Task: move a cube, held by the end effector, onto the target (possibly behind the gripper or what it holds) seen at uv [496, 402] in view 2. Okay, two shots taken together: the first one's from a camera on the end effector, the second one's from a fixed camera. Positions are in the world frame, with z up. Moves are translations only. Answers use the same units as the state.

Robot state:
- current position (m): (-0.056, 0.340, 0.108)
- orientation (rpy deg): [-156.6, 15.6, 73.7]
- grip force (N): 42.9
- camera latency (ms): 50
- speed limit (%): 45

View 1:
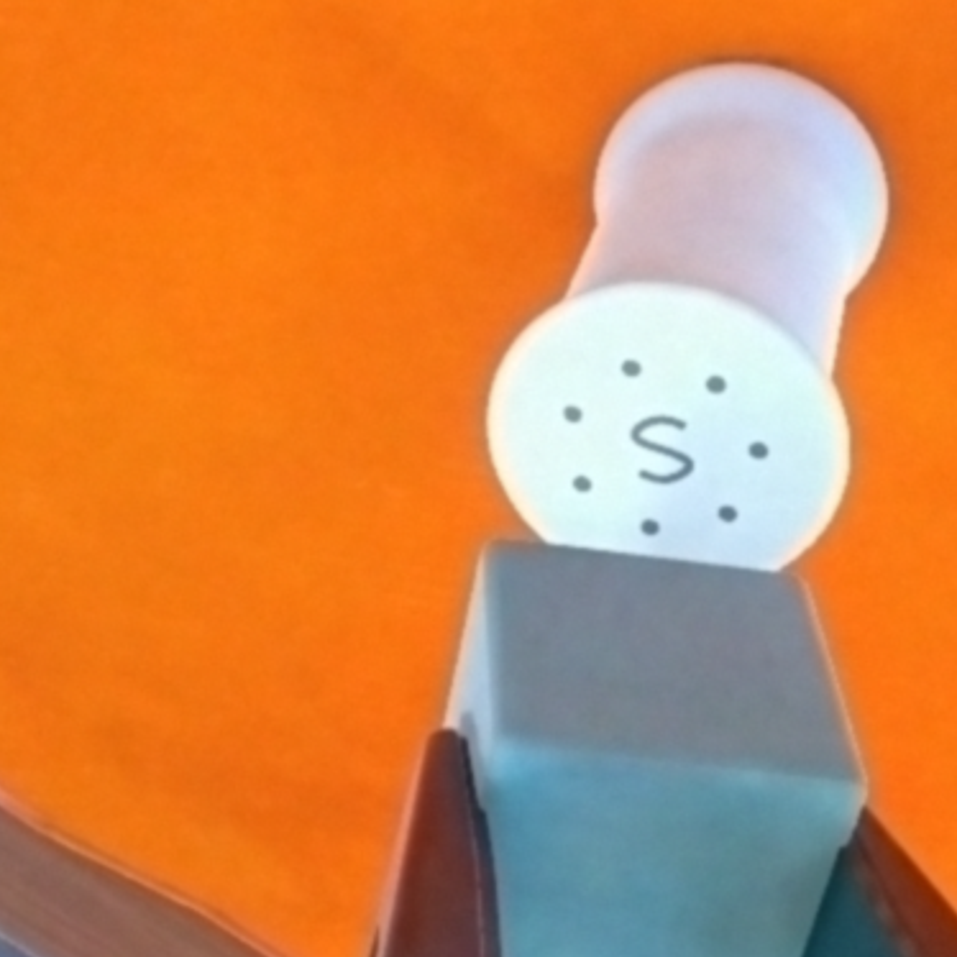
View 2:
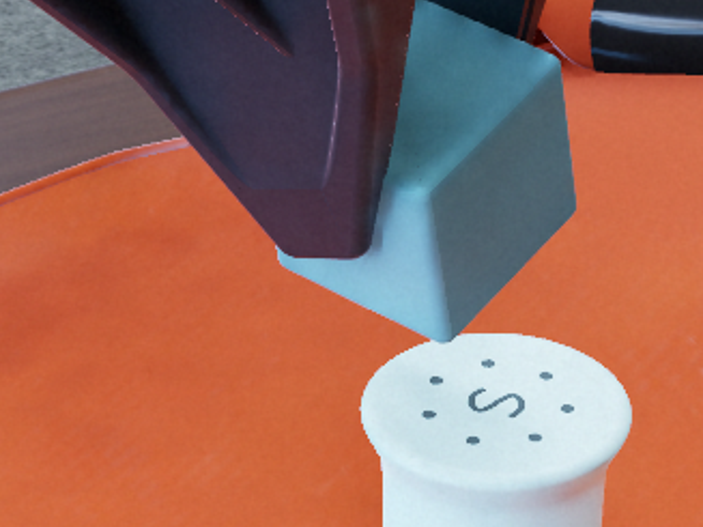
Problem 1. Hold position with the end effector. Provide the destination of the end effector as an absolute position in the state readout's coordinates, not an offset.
(-0.056, 0.340, 0.108)
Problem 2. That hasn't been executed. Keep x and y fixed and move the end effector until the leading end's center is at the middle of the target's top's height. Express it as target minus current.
(0.000, 0.000, -0.018)
